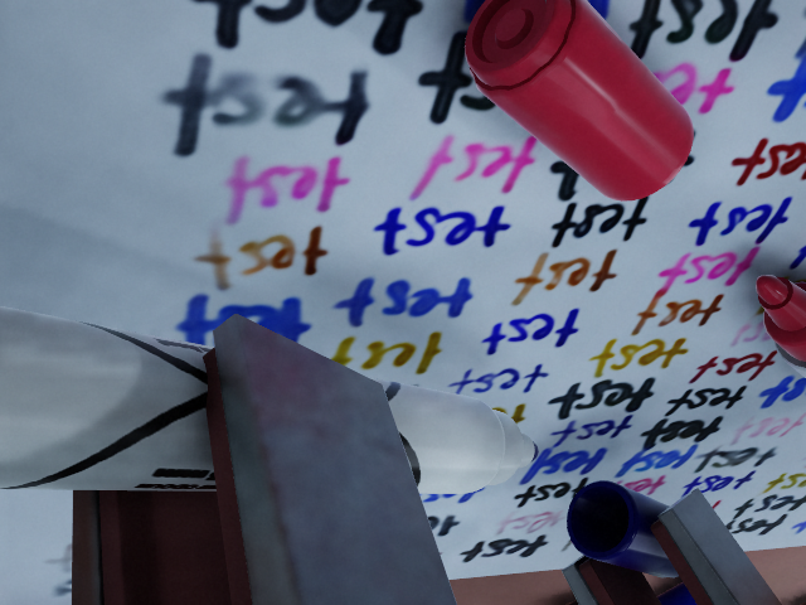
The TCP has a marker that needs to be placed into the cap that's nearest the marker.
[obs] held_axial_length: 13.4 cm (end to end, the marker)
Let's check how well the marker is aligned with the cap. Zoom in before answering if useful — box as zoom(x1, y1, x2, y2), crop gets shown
zoom(440, 305, 740, 605)
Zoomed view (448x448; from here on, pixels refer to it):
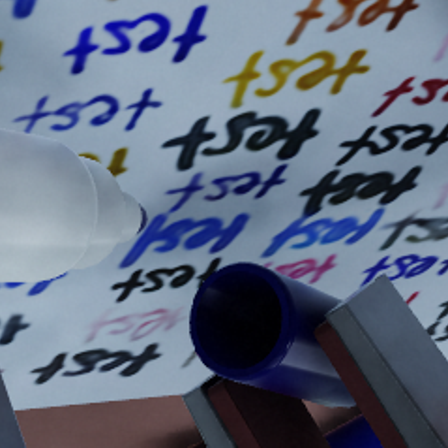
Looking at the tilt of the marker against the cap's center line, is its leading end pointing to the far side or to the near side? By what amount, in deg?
far side, 10 degrees
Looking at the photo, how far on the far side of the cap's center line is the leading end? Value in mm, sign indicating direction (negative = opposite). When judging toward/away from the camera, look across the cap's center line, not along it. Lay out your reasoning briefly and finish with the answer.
Leading end at [142, 219], cap at [238, 319]
Gap along the axis ≈ 30.5 mm
Pushed straight in, it lands at [261, 268]
Its miss has a component of 6.0 px to the near side
Scale that way ≈ 6.39 px/mm
Offset = 6.0 / 6.39 = 0.9 mm
So: -0.9
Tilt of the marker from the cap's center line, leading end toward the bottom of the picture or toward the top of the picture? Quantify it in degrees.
up, 7 degrees
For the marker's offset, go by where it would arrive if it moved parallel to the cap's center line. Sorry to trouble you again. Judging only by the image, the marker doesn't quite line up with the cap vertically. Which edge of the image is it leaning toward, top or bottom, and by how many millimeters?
Top, 7.8 mm
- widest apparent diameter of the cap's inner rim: 99 px
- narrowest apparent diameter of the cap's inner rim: 86 px
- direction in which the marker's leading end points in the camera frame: [0.55, 0.17, 0.82]
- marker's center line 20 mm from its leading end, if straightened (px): [48, 180]
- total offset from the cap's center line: 7.9 mm
